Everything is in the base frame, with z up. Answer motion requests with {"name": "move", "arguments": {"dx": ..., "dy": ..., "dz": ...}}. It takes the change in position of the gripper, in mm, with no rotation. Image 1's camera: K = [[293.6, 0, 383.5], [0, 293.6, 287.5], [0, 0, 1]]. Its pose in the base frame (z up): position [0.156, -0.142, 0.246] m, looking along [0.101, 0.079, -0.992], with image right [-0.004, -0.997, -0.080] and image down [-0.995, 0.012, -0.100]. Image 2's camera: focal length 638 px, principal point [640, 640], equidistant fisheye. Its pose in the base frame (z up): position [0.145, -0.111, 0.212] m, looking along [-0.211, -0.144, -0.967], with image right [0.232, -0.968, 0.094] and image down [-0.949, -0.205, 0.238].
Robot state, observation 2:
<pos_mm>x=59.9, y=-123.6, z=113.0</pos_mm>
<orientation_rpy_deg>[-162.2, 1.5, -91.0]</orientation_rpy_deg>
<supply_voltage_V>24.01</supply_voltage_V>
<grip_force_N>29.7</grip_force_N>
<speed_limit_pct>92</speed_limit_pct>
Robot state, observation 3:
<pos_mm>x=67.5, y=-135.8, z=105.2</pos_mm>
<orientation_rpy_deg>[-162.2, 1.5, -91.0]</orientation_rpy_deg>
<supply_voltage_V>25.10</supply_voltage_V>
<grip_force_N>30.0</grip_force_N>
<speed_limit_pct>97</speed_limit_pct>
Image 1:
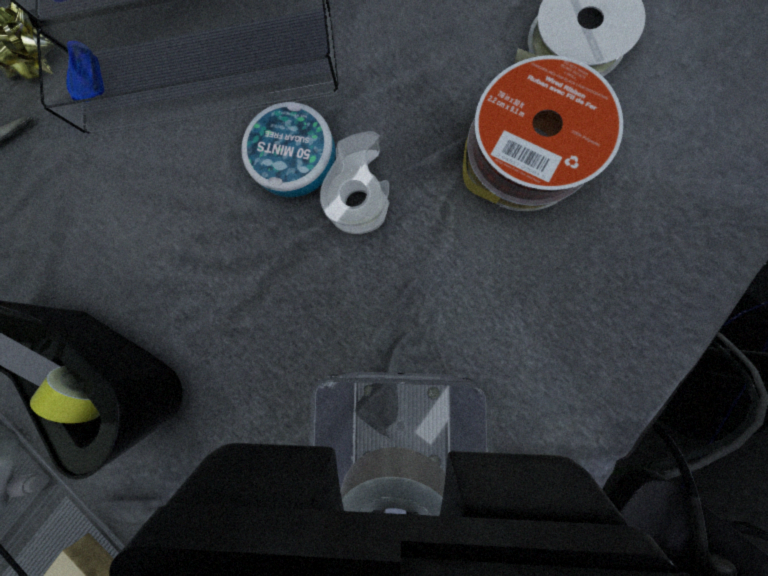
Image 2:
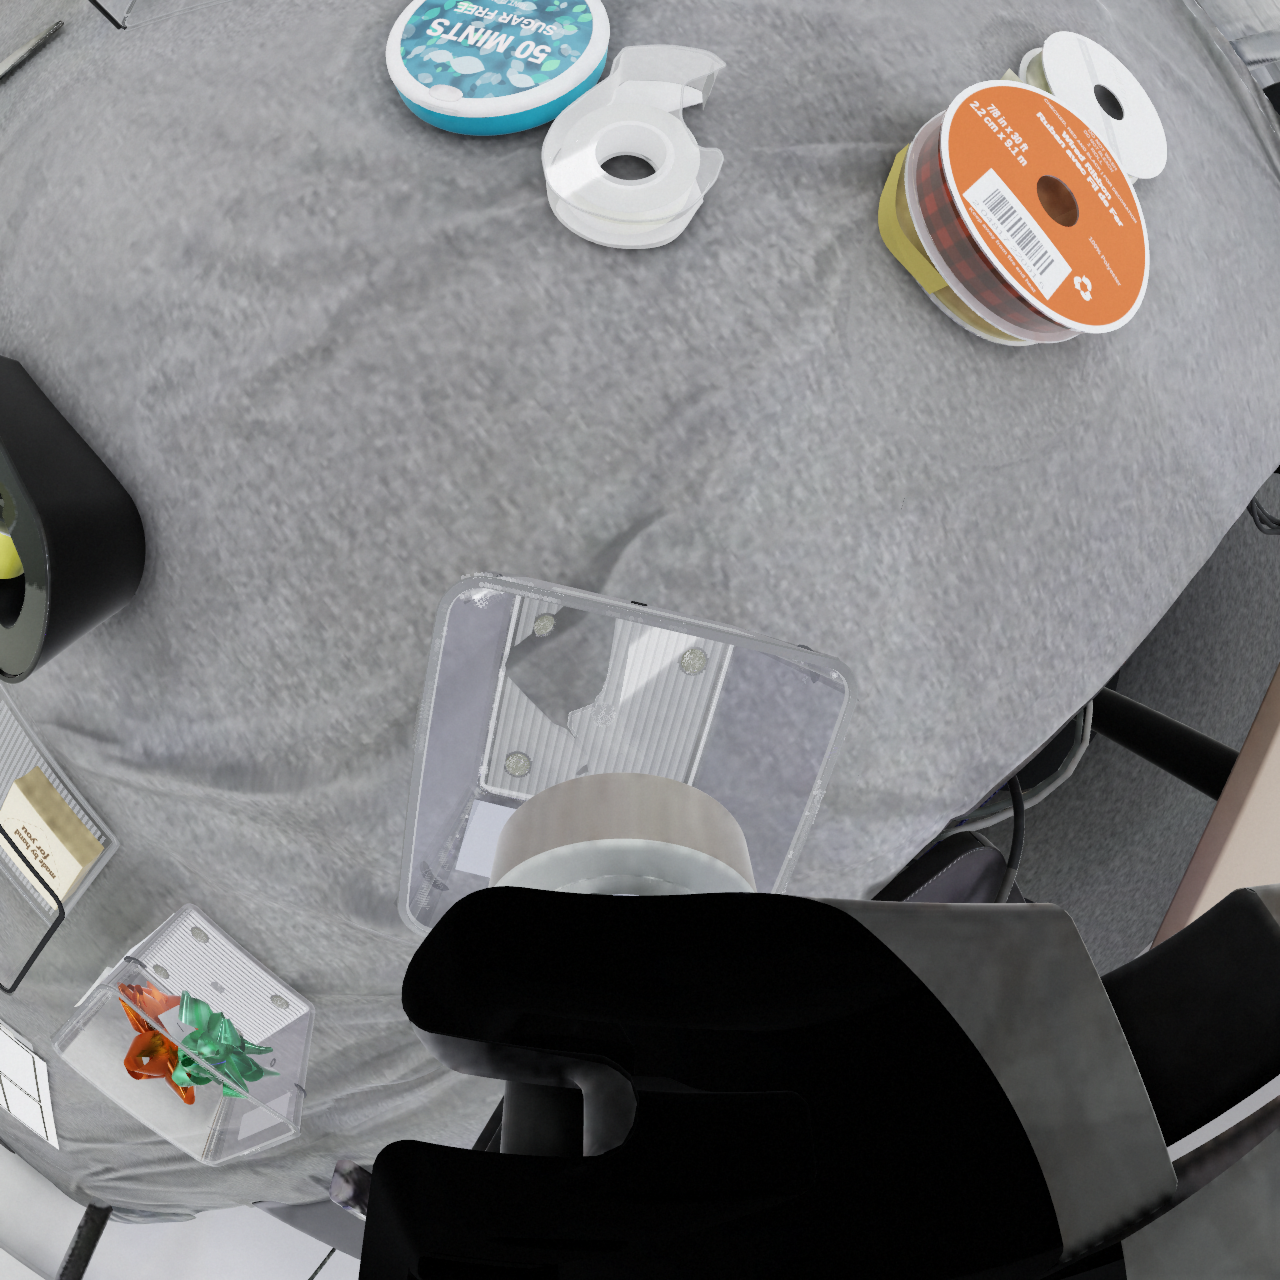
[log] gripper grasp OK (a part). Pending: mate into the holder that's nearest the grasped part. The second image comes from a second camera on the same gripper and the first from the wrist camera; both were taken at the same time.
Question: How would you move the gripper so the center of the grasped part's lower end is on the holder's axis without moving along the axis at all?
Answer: {"name": "move", "arguments": {"dx": 0.4, "dy": 0.1, "dz": 0.0}}

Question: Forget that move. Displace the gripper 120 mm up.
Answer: {"name": "move", "arguments": {"dx": 0.0, "dy": 0.0, "dz": 120.0}}

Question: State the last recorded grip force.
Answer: 30.0 N
